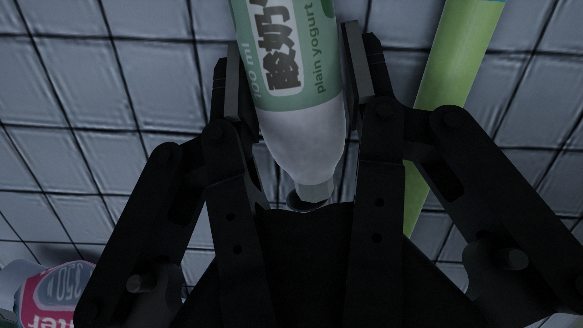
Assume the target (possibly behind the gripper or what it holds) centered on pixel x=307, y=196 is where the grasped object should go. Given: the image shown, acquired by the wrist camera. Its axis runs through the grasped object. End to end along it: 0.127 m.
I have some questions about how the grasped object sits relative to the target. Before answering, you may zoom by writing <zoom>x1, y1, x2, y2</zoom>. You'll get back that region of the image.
<zoom>230, 70, 430, 270</zoom>
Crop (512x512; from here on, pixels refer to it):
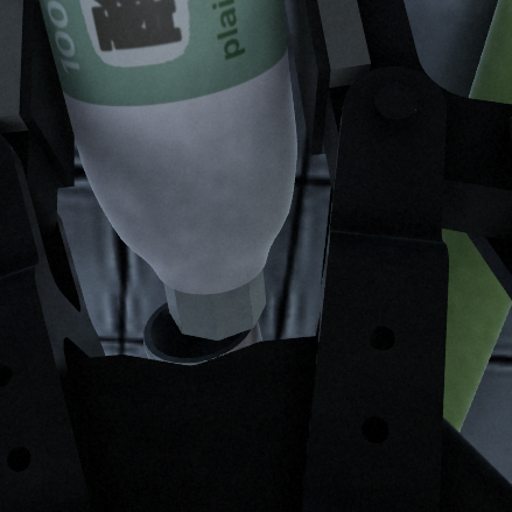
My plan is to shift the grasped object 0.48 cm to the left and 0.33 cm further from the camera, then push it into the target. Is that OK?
No. Swing the grasped object's tail end 5 deg to the left and 2 deg further from the camera, pivoting on its leading end. Then make that move, and slide it straight in.
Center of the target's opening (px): (198, 324)
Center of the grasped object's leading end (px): (217, 308)
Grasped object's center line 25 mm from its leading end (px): (200, 205)
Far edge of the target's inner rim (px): (190, 296)
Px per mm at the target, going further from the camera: 2.9
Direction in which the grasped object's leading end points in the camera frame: [0.18, 0.83, 0.54]
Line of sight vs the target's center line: 52 deg
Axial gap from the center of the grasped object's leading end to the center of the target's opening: 0.51 cm
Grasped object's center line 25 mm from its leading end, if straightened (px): (188, 206)
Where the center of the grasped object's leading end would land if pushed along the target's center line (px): (222, 327)
